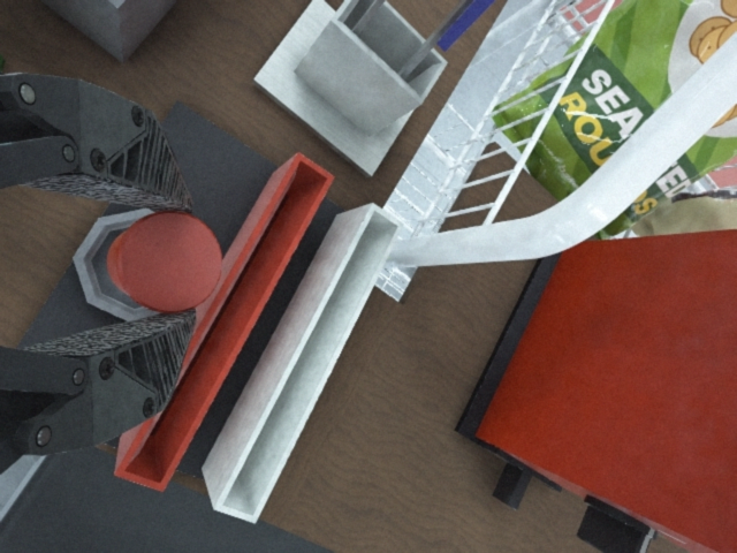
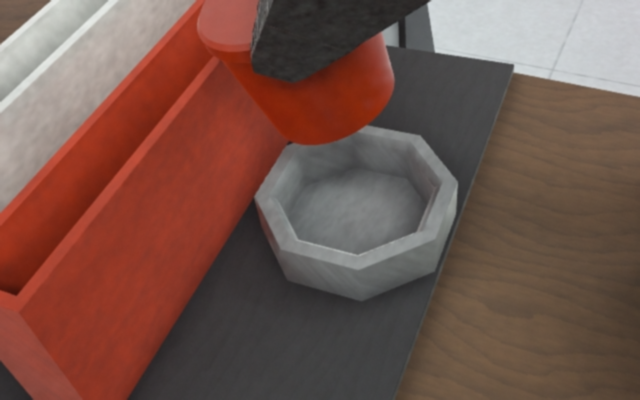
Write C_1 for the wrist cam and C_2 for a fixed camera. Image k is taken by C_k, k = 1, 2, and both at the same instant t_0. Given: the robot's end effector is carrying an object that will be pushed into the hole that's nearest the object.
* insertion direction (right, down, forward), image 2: [0.10, 0.68, 0.73]
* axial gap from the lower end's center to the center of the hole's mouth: 33.7 mm
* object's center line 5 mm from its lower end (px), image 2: x=326, y=84
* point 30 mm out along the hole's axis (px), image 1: x=139, y=263
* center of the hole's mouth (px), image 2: x=354, y=188
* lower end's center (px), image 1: x=146, y=262
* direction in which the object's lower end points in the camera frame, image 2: [0.38, 0.62, 0.68]
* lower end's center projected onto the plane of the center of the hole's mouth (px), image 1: x=146, y=264
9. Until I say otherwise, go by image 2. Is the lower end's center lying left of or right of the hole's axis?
left
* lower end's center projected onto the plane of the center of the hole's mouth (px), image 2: x=344, y=191
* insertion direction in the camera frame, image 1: [-0.42, 0.00, 0.91]
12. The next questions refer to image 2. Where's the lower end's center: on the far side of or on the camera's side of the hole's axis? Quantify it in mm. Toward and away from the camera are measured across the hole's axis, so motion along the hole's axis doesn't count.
0.5 mm to the camera's side
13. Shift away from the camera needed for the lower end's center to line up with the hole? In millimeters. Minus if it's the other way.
0.5
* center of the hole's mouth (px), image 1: x=140, y=265
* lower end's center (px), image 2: x=333, y=98
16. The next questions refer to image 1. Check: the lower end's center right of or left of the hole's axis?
right
